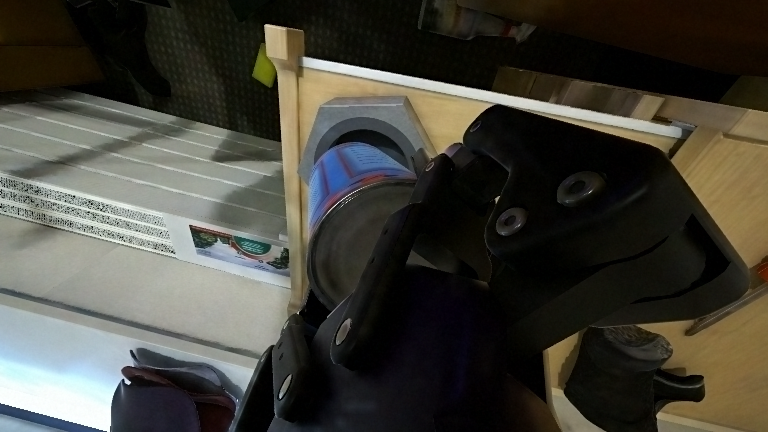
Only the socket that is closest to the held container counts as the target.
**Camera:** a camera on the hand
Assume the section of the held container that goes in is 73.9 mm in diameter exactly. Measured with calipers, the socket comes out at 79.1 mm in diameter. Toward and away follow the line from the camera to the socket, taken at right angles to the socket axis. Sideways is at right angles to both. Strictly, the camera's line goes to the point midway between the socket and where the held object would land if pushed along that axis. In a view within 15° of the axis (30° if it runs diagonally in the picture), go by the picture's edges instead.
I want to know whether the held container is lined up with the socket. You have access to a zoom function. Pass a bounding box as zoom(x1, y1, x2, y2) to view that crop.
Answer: zoom(250, 50, 450, 250)
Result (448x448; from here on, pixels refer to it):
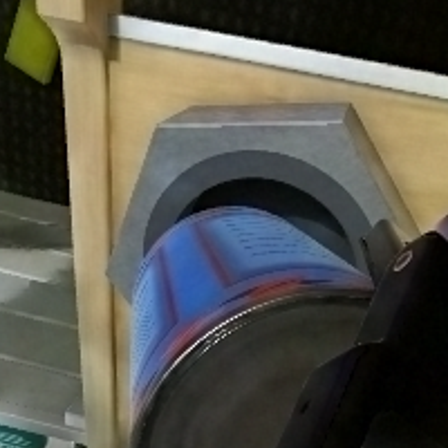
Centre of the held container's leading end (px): [234, 307]
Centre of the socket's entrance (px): [260, 276]
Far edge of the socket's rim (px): [223, 348]
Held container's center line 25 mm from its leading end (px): [245, 329]
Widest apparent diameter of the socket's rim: 196 px
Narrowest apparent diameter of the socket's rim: 176 px
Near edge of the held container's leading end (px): [271, 213]
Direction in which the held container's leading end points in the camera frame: [-0.25, -0.39, 0.89]
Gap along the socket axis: 26.1 mm
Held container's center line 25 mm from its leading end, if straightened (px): [217, 340]
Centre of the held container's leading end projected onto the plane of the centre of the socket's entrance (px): [249, 279]
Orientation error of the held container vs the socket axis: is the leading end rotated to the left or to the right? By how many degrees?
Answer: 16° left
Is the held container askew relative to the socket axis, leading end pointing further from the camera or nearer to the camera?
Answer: Further
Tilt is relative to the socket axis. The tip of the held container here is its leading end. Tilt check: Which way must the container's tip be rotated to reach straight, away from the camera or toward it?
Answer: The tip must be rotated 19° toward the camera.
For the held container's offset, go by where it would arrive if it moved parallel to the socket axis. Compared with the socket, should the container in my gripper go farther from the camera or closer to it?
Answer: It should go closer to the camera.
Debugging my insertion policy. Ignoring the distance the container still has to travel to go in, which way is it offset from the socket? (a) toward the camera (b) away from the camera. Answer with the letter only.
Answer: b
